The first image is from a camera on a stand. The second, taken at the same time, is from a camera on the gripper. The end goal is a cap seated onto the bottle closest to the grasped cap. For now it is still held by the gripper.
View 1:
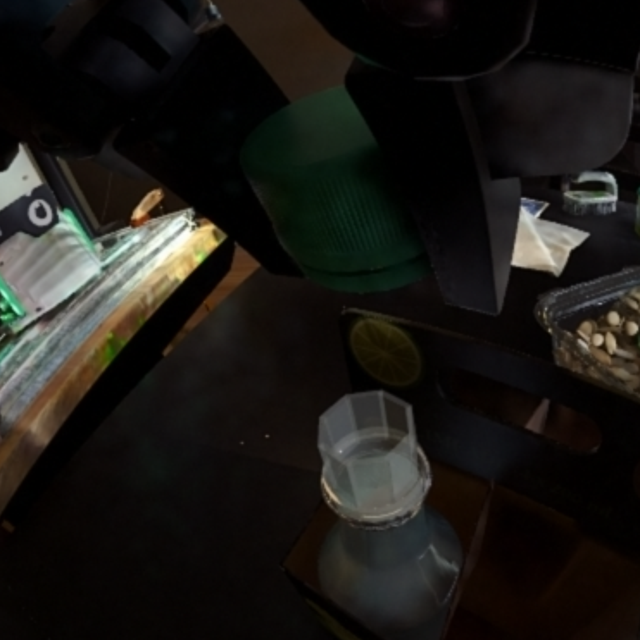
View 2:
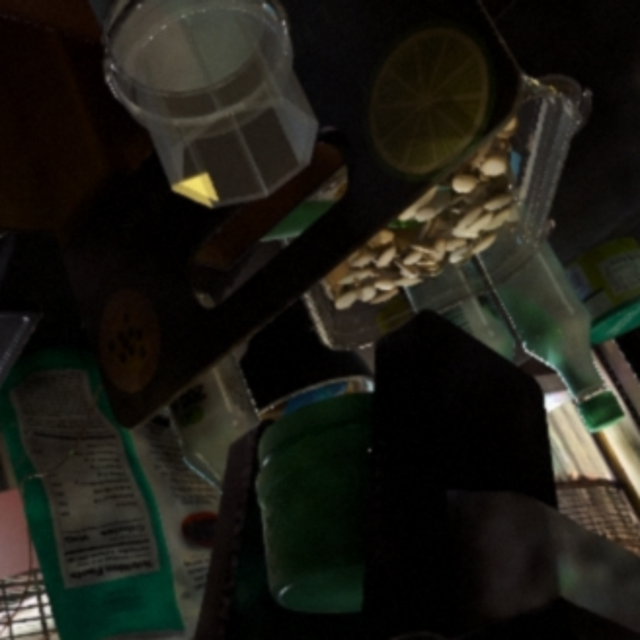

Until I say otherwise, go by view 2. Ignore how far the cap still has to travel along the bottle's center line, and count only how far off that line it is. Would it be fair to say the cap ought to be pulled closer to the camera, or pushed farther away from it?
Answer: pulled

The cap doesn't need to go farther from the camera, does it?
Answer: No, it doesn't.

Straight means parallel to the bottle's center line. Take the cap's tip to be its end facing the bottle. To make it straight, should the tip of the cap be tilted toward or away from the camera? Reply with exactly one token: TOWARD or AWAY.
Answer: TOWARD

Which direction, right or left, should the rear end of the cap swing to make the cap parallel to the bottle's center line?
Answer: right

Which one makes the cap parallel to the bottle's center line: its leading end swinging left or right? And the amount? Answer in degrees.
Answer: left, 13°

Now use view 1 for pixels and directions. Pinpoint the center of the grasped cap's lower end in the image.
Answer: (376, 231)

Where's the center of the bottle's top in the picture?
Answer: (365, 425)

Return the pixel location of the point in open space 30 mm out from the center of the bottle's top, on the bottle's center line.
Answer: (336, 295)

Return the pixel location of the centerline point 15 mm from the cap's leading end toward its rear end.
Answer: (344, 143)

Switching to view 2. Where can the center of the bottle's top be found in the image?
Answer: (245, 156)

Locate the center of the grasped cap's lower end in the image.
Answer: (357, 437)

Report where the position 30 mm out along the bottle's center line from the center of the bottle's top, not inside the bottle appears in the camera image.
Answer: (332, 353)

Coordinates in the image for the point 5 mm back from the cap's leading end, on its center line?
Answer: (363, 474)

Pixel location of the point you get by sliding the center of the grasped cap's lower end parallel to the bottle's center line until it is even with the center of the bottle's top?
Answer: (250, 192)

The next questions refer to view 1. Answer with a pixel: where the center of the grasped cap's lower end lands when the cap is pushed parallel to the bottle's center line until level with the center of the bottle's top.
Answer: (403, 415)

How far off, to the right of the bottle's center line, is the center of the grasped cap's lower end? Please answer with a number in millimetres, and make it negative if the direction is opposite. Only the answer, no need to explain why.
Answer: 7.9
